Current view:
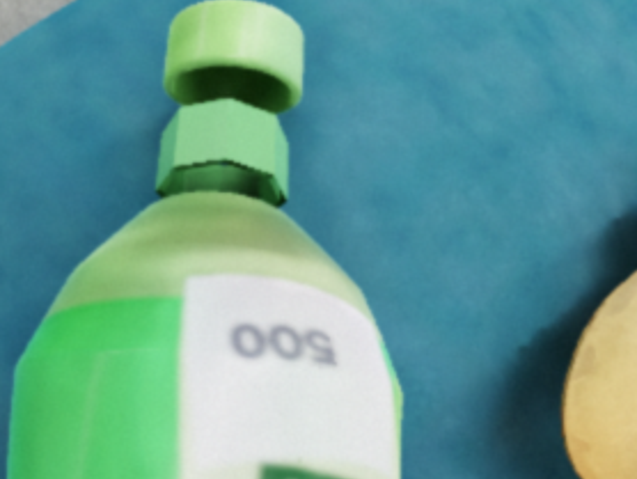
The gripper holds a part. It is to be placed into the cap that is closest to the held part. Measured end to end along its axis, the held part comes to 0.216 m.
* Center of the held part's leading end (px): (225, 137)
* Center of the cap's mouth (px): (232, 93)
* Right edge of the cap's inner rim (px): (293, 99)
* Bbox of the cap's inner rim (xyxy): [170, 65, 293, 116]
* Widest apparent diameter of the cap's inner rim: 123 px
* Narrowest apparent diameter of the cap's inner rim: 50 px
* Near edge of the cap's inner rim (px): (234, 65)
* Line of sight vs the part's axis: 54 deg
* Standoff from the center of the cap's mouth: 13.1 mm
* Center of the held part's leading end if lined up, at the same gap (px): (227, 146)
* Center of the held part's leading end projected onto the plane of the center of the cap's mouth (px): (230, 81)

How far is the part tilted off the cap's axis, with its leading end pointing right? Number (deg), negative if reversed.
-1

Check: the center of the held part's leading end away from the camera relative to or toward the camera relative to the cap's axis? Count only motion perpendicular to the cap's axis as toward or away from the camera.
Toward

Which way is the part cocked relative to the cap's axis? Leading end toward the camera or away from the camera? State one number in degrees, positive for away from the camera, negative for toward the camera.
15

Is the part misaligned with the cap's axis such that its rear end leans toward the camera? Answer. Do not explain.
Yes
